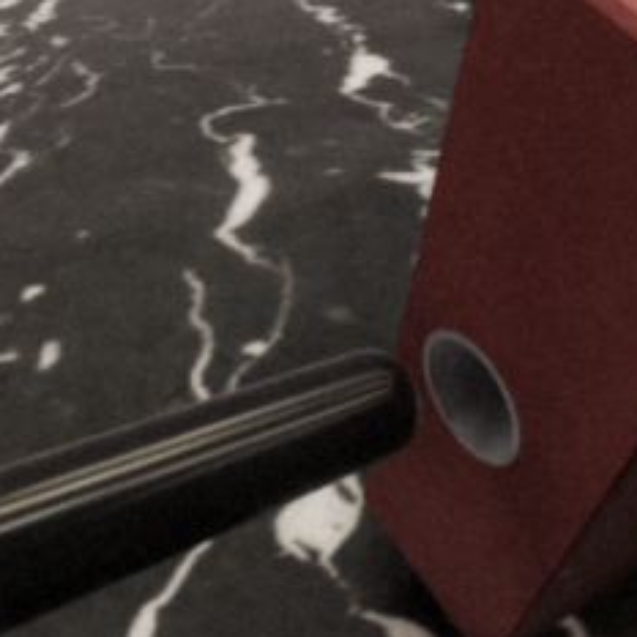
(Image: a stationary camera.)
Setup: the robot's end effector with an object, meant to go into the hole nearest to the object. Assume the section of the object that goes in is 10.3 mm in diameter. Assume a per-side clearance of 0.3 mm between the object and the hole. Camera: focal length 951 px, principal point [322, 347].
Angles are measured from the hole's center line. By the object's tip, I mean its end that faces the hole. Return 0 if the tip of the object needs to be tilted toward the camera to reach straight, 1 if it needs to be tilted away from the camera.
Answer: 0
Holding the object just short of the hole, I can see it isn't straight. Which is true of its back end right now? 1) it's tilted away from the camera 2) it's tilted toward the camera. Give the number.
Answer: 2
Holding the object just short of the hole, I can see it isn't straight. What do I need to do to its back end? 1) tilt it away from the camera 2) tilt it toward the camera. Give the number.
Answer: 1
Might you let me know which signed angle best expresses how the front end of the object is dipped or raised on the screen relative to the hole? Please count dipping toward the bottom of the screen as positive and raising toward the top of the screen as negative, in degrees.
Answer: +5.2°
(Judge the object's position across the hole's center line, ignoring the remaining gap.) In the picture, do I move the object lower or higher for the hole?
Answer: Move it lower in the picture.
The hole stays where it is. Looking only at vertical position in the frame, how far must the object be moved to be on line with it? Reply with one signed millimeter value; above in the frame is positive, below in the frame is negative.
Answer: -3.0 mm
